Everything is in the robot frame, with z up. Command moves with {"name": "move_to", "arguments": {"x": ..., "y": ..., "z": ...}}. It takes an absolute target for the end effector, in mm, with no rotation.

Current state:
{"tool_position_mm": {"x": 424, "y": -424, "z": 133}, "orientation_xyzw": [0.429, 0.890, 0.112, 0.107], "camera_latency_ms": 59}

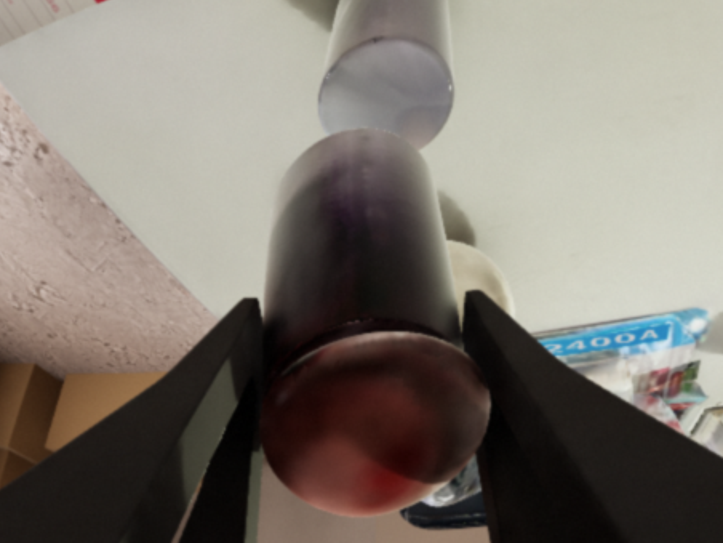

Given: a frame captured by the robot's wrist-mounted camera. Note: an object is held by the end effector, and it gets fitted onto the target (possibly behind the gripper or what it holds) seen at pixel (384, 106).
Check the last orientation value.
[0.429, 0.890, 0.112, 0.107]
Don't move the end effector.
{"name": "move_to", "arguments": {"x": 424, "y": -424, "z": 133}}
